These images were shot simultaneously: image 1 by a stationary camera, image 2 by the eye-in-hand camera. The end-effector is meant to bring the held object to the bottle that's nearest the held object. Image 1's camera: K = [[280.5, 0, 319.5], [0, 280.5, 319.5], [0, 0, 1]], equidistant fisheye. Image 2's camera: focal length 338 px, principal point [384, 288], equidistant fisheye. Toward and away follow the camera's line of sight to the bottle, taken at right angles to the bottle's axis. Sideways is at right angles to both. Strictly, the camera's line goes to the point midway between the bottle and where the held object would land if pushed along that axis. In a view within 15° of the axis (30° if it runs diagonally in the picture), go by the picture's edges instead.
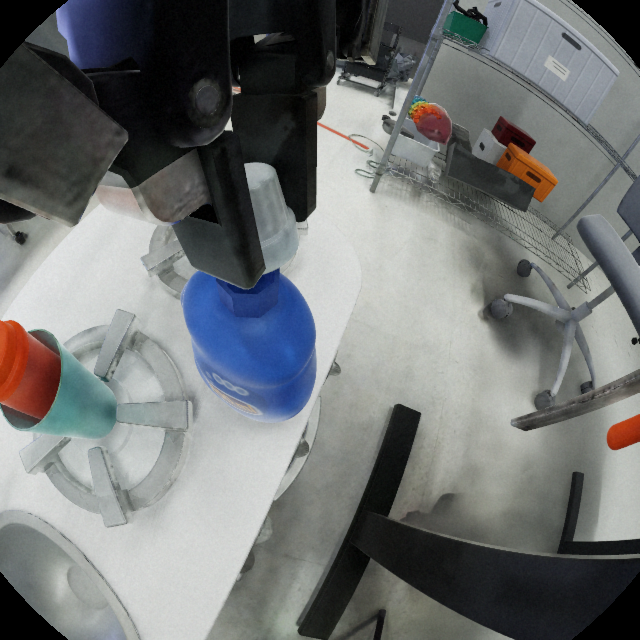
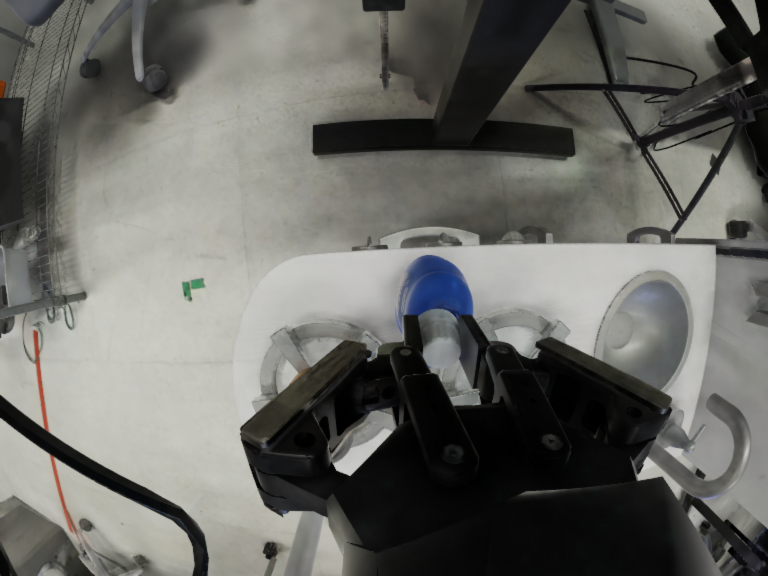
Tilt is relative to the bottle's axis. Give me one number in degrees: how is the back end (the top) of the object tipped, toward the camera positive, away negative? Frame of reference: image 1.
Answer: -9°
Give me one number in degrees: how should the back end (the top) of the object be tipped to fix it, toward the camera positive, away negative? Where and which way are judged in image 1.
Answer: +9°
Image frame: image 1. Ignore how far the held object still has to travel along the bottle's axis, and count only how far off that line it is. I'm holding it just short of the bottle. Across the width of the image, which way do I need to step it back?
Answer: To the left.
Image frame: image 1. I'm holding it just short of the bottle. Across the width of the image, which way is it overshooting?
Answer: To the right.
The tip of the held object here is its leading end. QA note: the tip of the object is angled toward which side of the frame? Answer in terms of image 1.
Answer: Right
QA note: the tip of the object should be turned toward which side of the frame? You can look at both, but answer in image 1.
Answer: Left
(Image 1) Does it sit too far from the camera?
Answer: Yes.
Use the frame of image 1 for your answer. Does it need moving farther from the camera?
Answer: No.
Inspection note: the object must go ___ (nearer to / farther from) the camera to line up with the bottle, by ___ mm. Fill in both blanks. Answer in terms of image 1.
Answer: Nearer to, 6 mm
